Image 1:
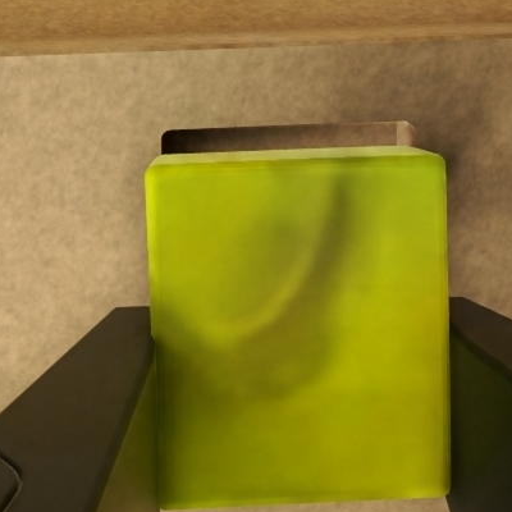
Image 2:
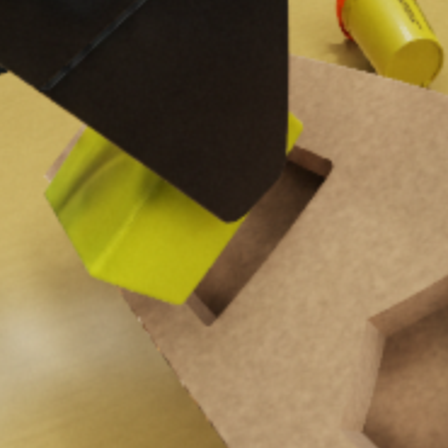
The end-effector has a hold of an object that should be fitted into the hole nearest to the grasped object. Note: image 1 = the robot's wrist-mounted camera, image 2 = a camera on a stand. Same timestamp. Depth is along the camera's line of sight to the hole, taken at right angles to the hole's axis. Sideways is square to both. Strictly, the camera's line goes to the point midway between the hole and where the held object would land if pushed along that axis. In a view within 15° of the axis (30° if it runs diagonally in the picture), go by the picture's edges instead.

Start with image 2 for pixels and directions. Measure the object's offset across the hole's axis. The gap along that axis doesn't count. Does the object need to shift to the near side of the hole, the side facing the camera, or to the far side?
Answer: far

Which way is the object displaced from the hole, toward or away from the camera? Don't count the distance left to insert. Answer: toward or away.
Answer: toward

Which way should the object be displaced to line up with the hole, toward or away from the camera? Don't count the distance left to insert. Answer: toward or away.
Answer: away

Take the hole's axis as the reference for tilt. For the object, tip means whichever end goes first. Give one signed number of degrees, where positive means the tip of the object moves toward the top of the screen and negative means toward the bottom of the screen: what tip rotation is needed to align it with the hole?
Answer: -4

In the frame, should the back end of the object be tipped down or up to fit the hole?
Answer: up
